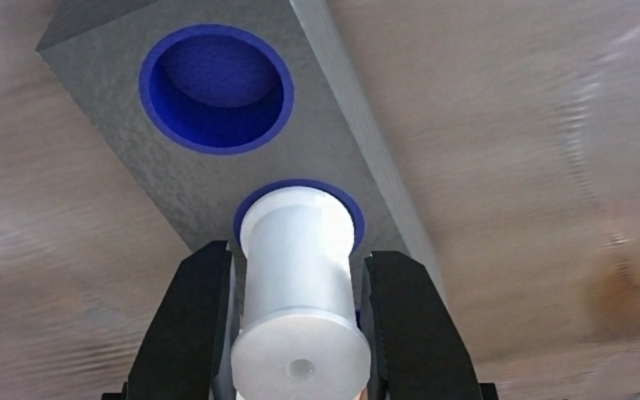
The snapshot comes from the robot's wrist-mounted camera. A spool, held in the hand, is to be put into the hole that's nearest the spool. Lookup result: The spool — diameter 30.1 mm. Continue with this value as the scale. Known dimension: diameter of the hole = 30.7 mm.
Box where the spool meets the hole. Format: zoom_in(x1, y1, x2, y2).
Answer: zoom_in(140, 100, 440, 400)
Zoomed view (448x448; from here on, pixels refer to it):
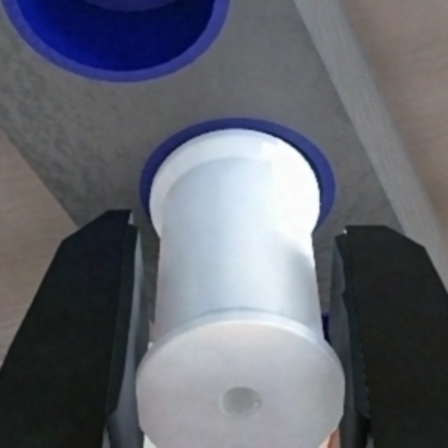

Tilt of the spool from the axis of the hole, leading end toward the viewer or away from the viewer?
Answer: Away

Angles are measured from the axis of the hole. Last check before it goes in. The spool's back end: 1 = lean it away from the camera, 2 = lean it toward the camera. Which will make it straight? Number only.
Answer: 1

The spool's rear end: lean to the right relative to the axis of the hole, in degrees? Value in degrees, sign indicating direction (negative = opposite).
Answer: 1

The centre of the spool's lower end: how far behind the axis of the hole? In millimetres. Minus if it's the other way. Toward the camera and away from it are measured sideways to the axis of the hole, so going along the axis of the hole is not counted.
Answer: -1

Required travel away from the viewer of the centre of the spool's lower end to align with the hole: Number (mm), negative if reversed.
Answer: 1

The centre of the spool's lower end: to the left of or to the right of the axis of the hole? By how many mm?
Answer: 0 mm

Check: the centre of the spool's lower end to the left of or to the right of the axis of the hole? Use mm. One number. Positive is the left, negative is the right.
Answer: 0

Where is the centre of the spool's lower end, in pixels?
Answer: (234, 199)

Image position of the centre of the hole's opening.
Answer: (237, 192)

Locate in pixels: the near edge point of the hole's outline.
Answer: (237, 128)

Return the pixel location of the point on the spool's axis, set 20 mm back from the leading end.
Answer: (236, 270)

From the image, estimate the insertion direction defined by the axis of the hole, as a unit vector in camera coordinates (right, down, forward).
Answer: [-0.02, -0.66, 0.75]

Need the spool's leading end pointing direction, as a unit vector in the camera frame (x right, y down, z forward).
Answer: [-0.04, -0.54, 0.84]

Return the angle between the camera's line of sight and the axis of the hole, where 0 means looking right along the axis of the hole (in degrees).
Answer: 44

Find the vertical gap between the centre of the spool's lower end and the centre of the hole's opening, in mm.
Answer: 2

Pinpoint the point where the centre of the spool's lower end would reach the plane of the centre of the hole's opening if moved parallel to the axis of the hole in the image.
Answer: (234, 190)

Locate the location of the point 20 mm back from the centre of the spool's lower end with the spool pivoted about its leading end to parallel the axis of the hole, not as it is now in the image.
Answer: (234, 285)
